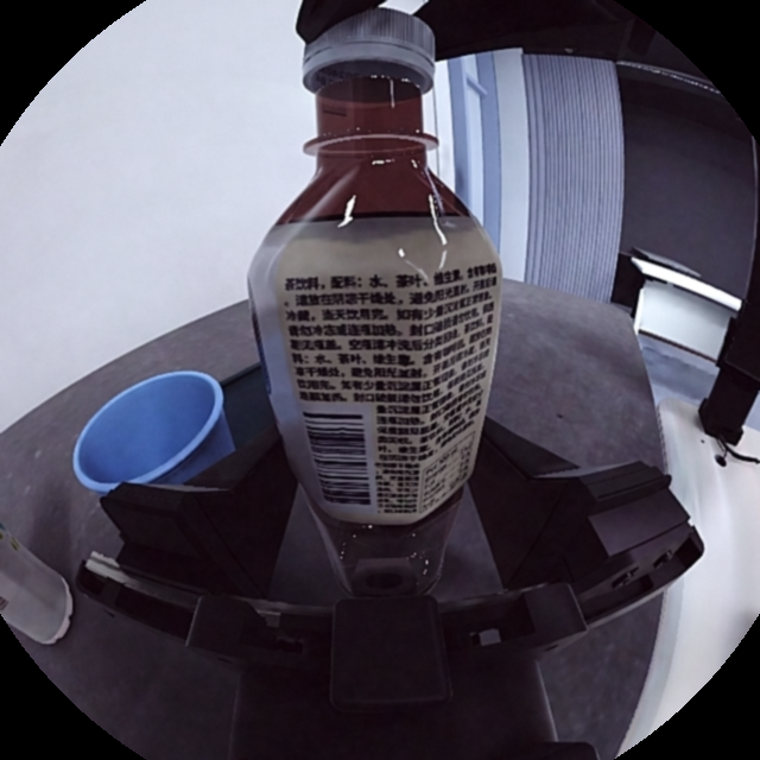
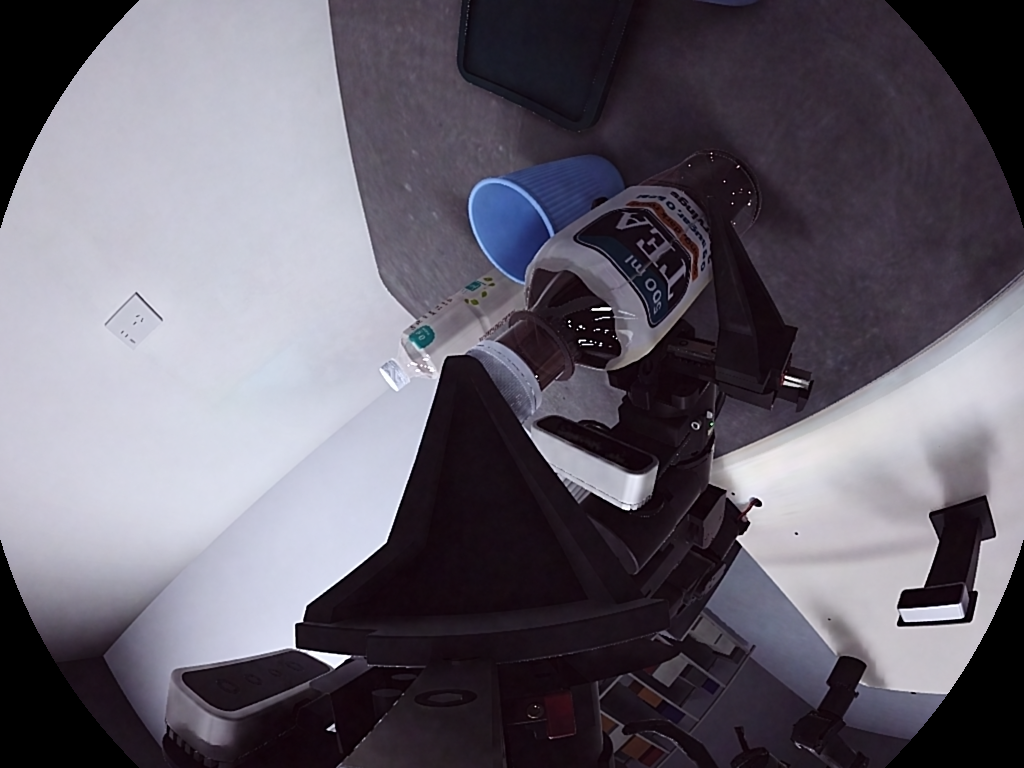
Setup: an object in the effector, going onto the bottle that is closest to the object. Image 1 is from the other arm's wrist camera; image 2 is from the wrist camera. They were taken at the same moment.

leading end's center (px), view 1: (367, 83)
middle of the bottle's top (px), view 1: (368, 93)
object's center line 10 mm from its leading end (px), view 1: (369, 51)
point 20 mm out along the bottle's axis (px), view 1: (365, 29)
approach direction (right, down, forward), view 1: [0.04, 0.84, 0.54]
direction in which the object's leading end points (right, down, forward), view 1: [-0.03, 0.86, 0.51]
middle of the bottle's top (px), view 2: (513, 370)
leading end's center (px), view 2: (508, 375)
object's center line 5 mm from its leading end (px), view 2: (498, 384)
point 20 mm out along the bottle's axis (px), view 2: (471, 407)
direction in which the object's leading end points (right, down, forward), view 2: [0.66, -0.62, 0.43]
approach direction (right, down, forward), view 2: [0.69, -0.62, 0.36]
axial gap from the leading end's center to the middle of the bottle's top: 2.9 mm
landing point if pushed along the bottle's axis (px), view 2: (513, 370)
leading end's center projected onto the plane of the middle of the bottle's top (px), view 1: (368, 93)

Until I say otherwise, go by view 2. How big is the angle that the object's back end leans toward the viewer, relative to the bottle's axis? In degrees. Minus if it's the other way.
4

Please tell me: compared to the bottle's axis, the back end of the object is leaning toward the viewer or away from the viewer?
toward

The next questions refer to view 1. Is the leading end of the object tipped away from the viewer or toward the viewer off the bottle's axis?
toward
